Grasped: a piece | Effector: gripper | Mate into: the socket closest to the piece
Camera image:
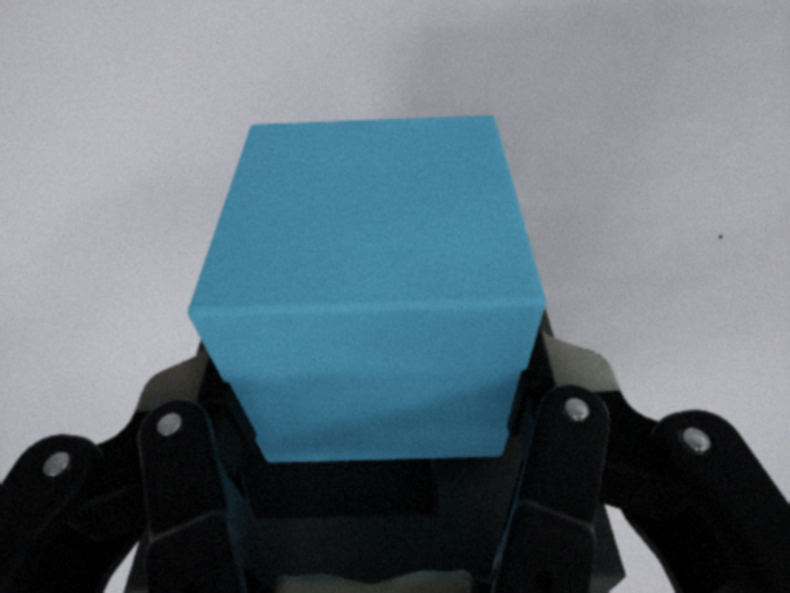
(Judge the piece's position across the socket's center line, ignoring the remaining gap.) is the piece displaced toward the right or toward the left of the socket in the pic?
toward the right

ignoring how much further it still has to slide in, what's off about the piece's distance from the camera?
it's too far
